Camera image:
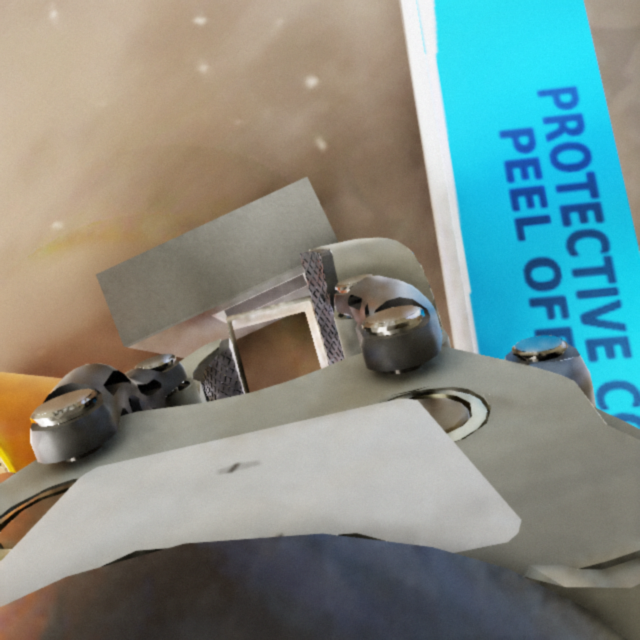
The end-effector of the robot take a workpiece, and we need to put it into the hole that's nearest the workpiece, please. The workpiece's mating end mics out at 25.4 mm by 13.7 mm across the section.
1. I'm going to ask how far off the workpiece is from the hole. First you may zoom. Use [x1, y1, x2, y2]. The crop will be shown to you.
[170, 270, 320, 420]
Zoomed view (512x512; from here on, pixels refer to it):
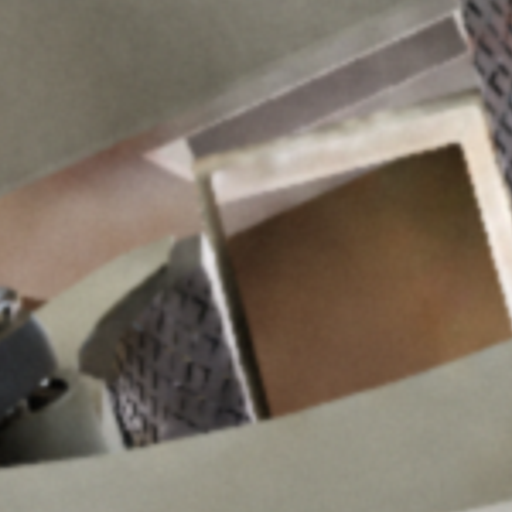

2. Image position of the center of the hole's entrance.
(320, 98)

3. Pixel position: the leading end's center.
(338, 140)

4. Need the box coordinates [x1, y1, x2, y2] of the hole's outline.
[156, 13, 469, 175]

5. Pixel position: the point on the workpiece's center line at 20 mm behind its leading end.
(402, 366)

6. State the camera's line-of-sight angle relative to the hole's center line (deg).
76.5°

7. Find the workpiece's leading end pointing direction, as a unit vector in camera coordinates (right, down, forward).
[-0.28, -0.94, 0.17]

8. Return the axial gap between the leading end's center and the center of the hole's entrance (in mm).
4 mm

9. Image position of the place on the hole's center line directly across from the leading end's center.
(339, 140)

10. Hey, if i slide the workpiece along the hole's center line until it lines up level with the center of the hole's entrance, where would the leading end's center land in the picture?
(320, 98)

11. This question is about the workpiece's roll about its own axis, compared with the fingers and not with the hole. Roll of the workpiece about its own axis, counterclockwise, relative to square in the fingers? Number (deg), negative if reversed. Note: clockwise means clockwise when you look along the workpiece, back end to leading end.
-10.1

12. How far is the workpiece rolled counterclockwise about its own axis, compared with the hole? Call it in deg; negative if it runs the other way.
-12.3

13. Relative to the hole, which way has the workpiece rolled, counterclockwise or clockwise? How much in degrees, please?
Clockwise, 12.3°

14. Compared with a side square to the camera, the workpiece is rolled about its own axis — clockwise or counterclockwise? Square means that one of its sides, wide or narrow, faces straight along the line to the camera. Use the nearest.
Clockwise

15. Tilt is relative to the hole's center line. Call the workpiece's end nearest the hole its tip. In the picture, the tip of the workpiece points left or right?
right
